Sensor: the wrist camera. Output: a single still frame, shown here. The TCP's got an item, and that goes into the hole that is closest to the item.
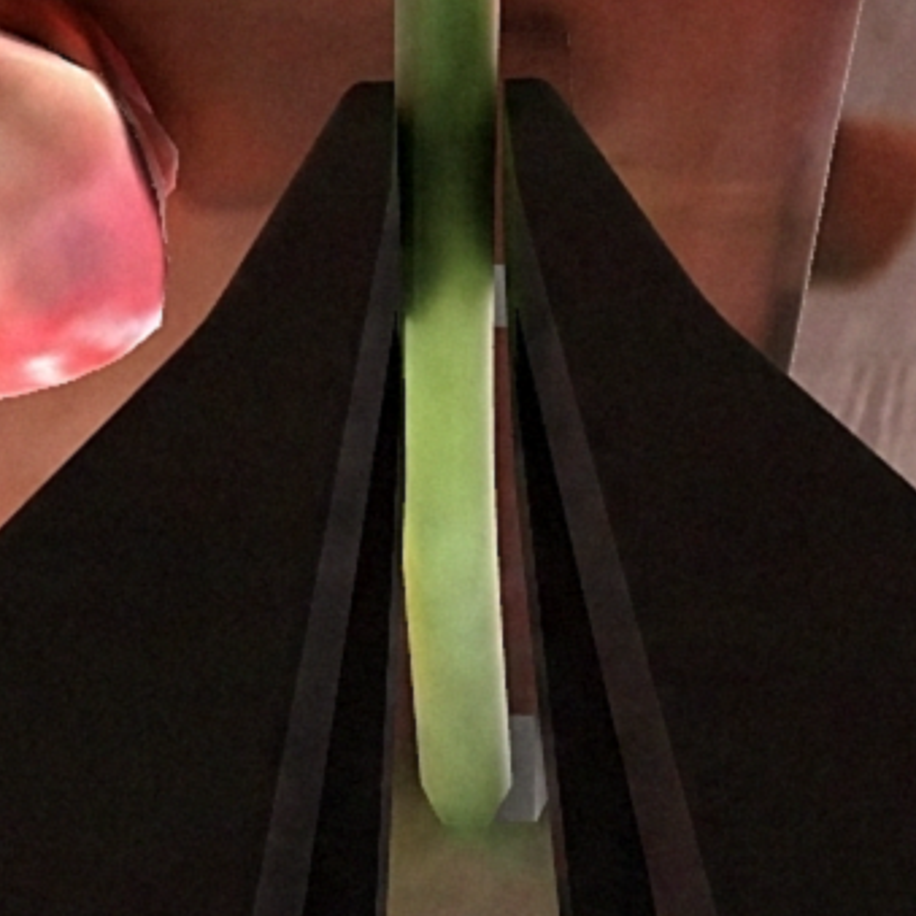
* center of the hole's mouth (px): (502, 766)
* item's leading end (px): (466, 784)
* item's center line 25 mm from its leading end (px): (461, 613)
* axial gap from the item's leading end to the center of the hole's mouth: 0.2 mm
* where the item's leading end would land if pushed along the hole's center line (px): (466, 785)
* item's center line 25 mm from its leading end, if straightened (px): (459, 609)
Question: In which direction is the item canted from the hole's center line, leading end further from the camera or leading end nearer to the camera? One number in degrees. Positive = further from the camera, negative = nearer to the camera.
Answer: +1
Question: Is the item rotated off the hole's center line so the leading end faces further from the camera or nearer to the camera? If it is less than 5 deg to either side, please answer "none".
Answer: none
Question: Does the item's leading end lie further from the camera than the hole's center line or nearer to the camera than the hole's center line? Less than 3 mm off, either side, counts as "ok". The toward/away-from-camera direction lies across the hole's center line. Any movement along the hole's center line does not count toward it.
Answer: ok
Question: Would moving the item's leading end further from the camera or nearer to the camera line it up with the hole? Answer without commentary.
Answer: further
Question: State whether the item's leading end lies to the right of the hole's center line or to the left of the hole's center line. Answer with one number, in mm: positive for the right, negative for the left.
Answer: -3.3
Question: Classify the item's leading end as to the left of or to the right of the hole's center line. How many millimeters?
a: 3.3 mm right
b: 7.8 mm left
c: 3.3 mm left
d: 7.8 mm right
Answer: c
